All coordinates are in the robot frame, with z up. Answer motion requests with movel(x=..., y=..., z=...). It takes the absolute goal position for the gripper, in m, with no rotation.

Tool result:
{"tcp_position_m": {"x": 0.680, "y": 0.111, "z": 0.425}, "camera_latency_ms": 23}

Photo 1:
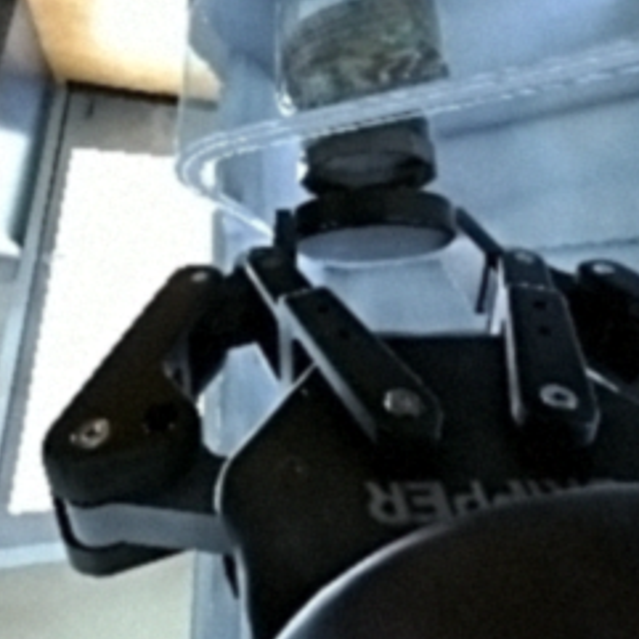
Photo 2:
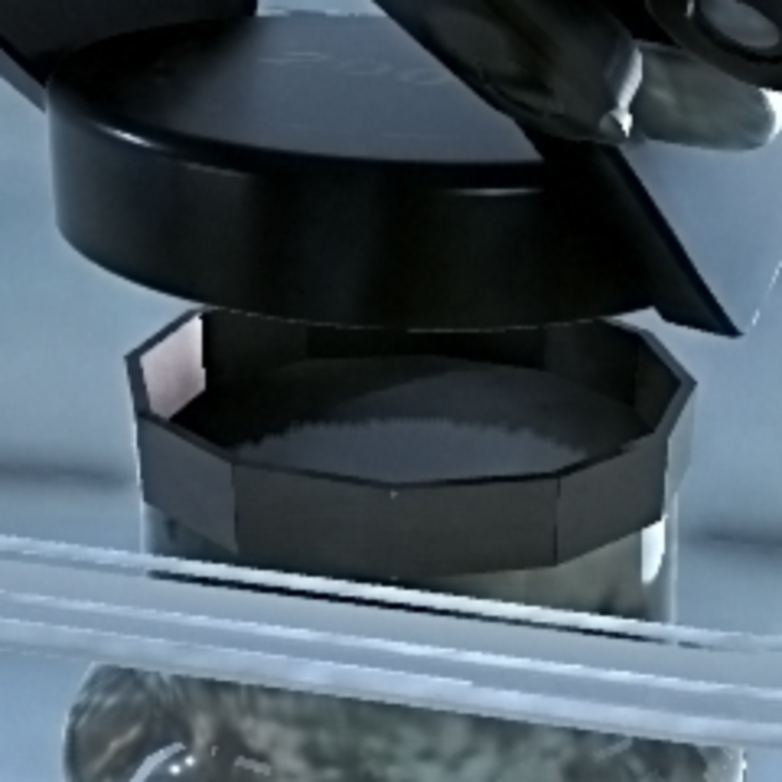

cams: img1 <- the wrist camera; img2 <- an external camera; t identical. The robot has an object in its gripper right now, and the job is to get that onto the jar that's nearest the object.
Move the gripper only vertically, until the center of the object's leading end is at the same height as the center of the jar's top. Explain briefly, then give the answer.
Now at {"x": 0.680, "y": 0.111, "z": 0.425}
Move by {"x": 0.000, "y": 0.000, "z": -0.014}
x: 0.680 + 0.000 = 0.680
y: 0.111 + 0.000 = 0.111
z: 0.425 - 0.014 = 0.411
=> movel(x=0.680, y=0.111, z=0.411)
